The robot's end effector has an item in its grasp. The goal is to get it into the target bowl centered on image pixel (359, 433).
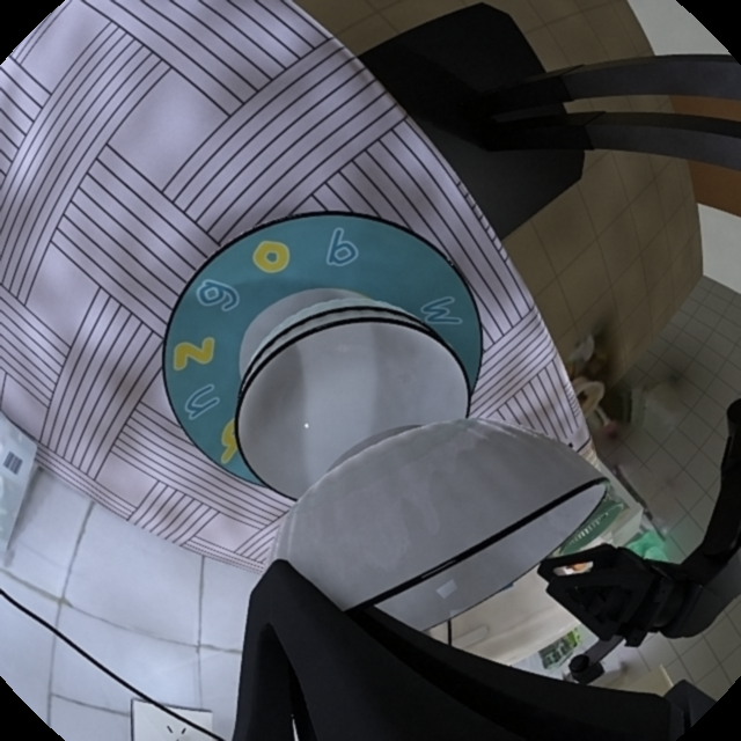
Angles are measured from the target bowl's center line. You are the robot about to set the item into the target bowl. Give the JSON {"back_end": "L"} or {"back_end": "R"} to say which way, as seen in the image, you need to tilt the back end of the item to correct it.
{"back_end": "L"}

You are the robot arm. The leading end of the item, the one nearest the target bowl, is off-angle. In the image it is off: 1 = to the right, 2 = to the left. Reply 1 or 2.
2

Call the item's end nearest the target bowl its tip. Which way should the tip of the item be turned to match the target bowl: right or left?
Right

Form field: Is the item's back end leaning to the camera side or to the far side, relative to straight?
The back end leans 7° to the far side.

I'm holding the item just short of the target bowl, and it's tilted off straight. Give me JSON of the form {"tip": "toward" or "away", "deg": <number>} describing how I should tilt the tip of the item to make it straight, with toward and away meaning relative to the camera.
{"tip": "away", "deg": 7}

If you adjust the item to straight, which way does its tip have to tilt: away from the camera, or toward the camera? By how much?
Away from the camera, 7 degrees

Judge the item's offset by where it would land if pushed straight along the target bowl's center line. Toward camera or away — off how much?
6 mm toward the camera.

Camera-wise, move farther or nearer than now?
Farther

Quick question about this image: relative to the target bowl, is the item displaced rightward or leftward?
It's displaced rightward.

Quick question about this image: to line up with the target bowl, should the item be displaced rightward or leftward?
It should be displaced leftward.

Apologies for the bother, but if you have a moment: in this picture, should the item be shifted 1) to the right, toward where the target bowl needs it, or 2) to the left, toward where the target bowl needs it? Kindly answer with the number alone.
2
